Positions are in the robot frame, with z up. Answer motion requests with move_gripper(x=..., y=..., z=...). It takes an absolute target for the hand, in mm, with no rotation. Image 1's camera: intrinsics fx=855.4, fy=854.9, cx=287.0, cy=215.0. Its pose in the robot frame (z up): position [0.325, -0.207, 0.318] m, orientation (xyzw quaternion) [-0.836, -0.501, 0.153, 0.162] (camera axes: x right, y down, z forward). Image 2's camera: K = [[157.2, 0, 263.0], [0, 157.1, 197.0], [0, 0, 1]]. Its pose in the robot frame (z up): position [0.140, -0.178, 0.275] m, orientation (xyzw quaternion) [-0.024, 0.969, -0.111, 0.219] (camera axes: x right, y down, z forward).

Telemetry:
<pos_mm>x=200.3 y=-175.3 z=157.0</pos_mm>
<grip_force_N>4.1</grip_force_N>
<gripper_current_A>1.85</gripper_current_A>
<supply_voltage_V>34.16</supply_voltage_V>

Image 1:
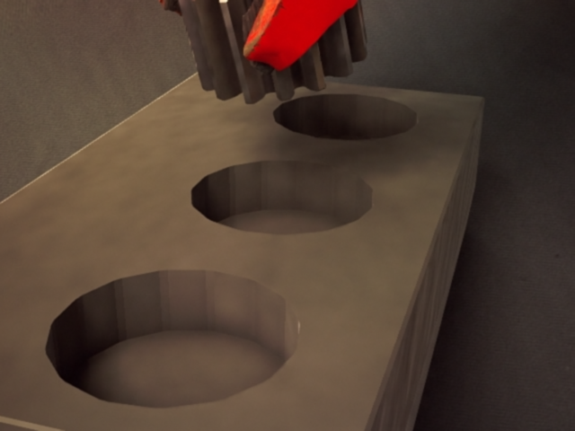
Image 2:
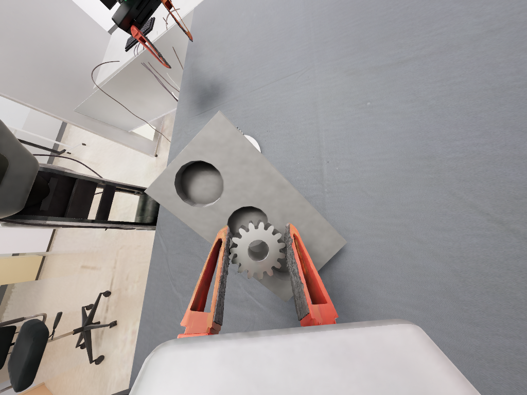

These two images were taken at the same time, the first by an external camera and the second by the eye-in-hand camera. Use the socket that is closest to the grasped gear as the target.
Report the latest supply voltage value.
34.16 V
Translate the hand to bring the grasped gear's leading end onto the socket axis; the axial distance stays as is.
move_gripper(x=205.5, y=-177.5, z=161.6)
